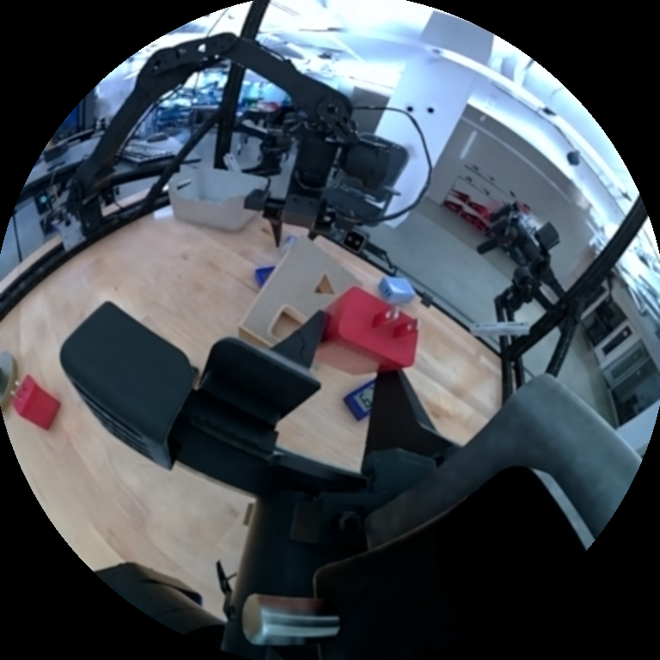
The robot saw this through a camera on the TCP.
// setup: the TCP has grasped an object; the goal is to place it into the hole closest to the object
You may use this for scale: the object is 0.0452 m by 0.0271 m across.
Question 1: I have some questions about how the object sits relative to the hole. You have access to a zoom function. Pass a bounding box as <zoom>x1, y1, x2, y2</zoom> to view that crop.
<zoom>230, 210, 440, 420</zoom>
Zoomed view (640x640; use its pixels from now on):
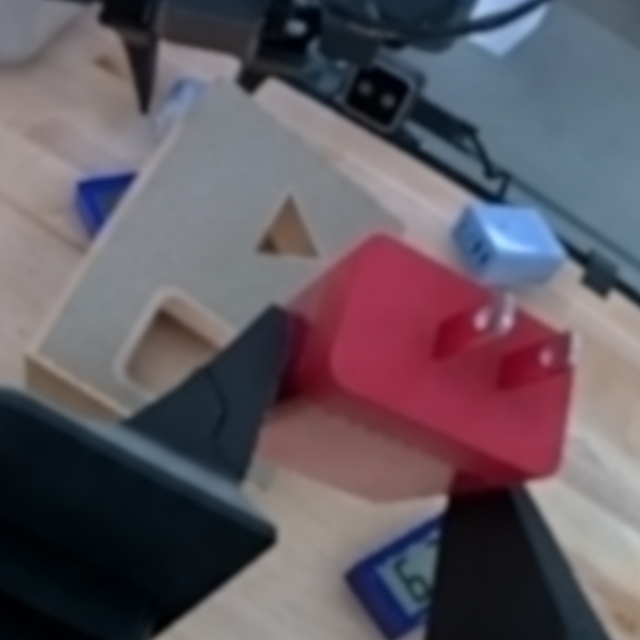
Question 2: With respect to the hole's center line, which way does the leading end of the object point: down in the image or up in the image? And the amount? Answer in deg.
down, 14 degrees
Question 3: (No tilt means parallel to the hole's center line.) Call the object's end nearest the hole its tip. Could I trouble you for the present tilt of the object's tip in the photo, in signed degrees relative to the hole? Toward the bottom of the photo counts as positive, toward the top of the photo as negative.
+14°
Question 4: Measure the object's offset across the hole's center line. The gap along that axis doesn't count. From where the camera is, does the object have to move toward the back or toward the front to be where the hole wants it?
front
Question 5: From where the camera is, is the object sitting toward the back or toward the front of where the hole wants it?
back
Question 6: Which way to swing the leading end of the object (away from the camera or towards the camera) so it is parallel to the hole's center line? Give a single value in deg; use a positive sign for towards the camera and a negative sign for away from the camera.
5
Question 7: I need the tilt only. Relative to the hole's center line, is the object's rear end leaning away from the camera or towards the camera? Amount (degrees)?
towards, 5 degrees
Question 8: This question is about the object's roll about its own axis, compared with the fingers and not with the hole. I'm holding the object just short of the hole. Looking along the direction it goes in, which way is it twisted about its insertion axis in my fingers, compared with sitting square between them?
Counterclockwise
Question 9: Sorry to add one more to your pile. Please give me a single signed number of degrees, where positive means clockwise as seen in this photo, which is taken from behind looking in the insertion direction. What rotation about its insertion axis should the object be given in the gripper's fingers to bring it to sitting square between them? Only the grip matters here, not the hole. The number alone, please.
7
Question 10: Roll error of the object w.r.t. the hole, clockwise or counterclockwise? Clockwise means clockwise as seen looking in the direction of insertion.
counterclockwise
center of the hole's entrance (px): [207, 373]
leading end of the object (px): [316, 419]
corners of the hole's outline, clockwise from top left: [168, 289], [289, 372], [246, 452], [117, 373]
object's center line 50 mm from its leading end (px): [451, 366]
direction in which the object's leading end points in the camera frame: [-0.42, 0.24, 0.88]
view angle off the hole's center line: 21 degrees
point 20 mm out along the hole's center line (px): [233, 374]
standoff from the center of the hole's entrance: 61 mm
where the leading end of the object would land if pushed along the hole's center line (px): [215, 403]
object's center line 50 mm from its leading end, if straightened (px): [467, 443]
